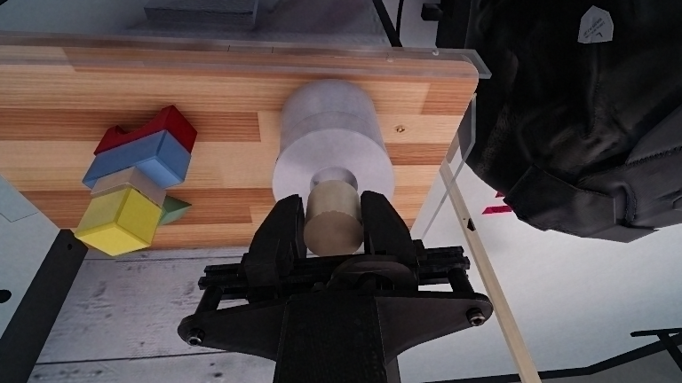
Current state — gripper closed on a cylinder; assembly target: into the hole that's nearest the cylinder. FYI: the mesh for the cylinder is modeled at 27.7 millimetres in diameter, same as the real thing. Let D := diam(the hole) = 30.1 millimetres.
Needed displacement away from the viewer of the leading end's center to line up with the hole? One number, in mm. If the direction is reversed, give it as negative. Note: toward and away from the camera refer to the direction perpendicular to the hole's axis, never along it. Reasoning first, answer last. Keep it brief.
Leading end at (333, 202), hole at (333, 187)
Gap along the axis ≈ 30.7 mm
Pushed straight in, it lands at (333, 175)
Its miss has a component of 11.5 px toward the viewer
Scale that way ≈ 1.42 px/mm
Offset = 11.5 / 1.42 = 8.1 mm
Answer: 8.1

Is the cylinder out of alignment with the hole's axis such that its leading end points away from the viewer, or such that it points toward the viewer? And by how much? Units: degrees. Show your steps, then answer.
If it were straight, the cylinder would be seen about 32° from end-on
It's seen about 31° from end-on
Its back end leans 32 - 31 = 1° toward the viewer, so its leading end points away from the viewer
Answer: 1° away

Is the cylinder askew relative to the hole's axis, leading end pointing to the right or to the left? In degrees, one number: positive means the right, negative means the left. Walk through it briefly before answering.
Leading end at (333, 202)
20 mm back along its center line: (333, 224)
If it were straight, that would be at (334, 224)
The difference has a component of 0.4 px to the left
At about 2.1 px/mm, that's 0.4 / 2.1 = 0.2 mm
Its back end leans asin(0.2 / 20) = 1° that way, so its leading end points to the right
Answer: 1

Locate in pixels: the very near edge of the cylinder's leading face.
(333, 179)

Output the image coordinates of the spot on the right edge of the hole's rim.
(357, 187)

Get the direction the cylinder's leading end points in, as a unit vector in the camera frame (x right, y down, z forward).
[-0.02, -0.49, 0.87]
